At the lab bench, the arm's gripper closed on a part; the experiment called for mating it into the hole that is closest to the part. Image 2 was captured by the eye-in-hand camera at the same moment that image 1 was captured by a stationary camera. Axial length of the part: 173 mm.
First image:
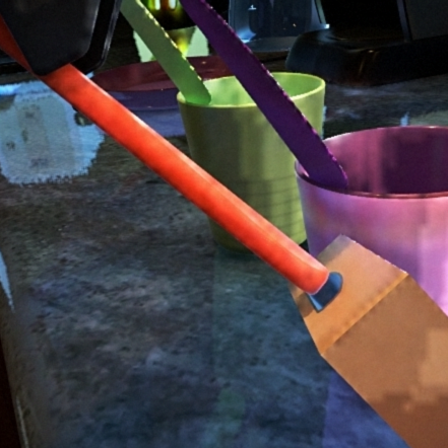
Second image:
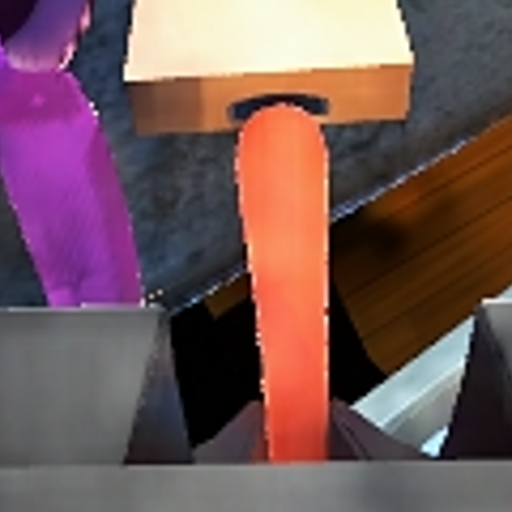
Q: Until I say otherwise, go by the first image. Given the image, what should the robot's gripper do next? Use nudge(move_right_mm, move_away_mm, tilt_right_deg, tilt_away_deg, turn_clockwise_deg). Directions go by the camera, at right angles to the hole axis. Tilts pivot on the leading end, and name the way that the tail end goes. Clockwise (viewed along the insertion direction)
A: nudge(-0.1, 0.2, 8, 0, 0)
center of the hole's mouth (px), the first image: [325, 288]
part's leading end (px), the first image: [322, 284]
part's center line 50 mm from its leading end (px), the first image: [148, 145]
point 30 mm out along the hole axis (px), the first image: [235, 193]
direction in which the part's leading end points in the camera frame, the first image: [0.78, 0.61, 0.12]
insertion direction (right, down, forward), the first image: [0.69, 0.71, 0.14]
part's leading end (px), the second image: [280, 109]
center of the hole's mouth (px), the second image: [278, 106]
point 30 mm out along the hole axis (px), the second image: [286, 202]
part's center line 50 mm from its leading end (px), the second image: [294, 304]
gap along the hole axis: 1.3 mm
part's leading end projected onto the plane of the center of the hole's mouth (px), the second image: [279, 105]
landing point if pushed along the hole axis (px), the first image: [326, 288]
